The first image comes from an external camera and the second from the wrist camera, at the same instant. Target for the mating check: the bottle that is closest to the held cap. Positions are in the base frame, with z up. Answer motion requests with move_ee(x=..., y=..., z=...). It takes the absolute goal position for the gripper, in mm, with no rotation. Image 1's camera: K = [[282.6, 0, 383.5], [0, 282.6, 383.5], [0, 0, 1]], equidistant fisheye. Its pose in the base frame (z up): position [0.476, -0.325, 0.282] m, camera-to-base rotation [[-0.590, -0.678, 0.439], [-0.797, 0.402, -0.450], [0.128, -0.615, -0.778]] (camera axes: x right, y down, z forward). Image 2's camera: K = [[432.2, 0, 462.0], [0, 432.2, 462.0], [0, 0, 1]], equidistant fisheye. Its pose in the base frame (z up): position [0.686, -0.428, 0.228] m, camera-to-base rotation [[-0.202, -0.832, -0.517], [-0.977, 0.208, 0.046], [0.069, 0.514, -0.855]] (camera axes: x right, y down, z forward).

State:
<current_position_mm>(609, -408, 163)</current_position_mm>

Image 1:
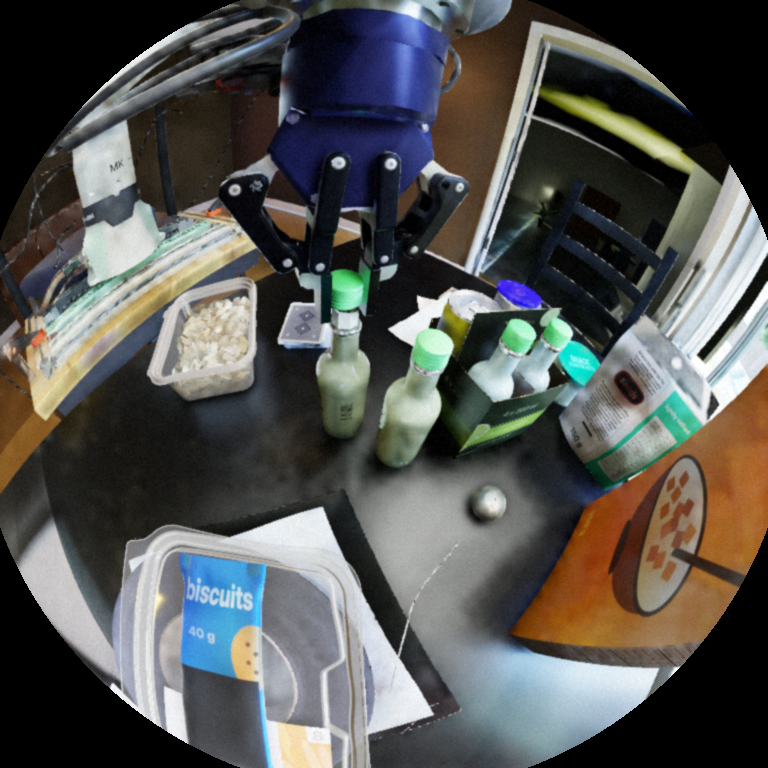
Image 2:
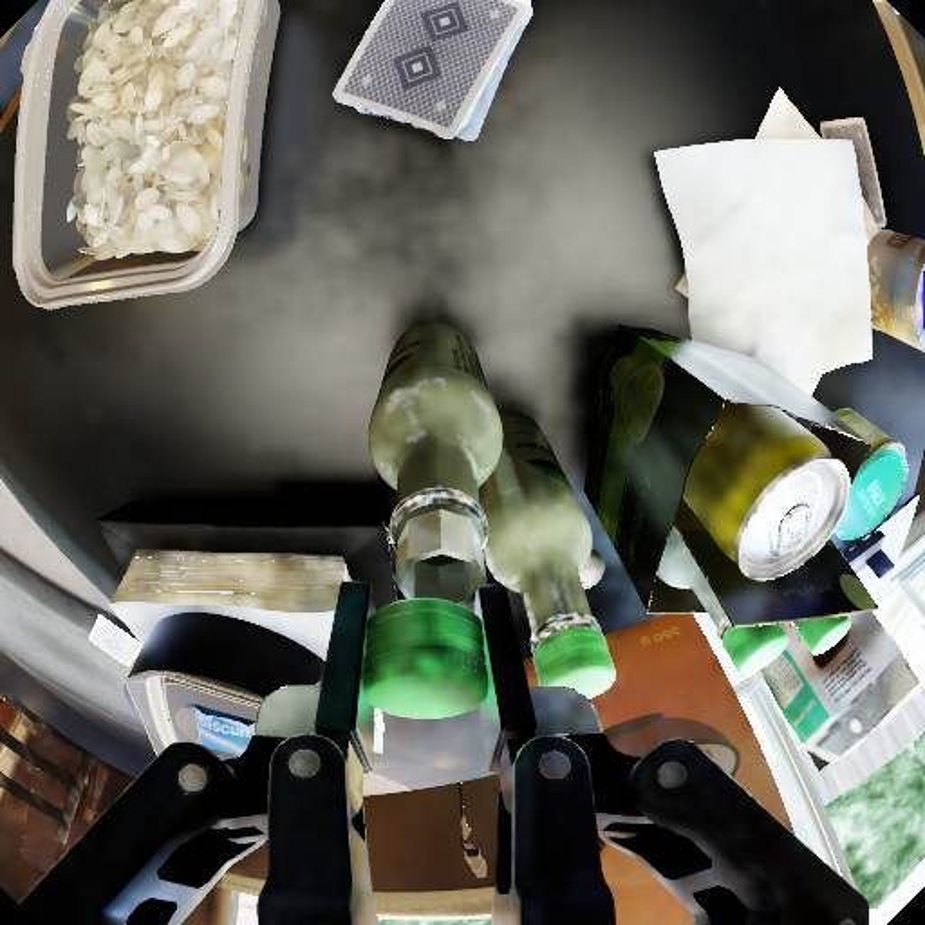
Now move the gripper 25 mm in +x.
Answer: move_ee(x=634, y=-408, z=163)
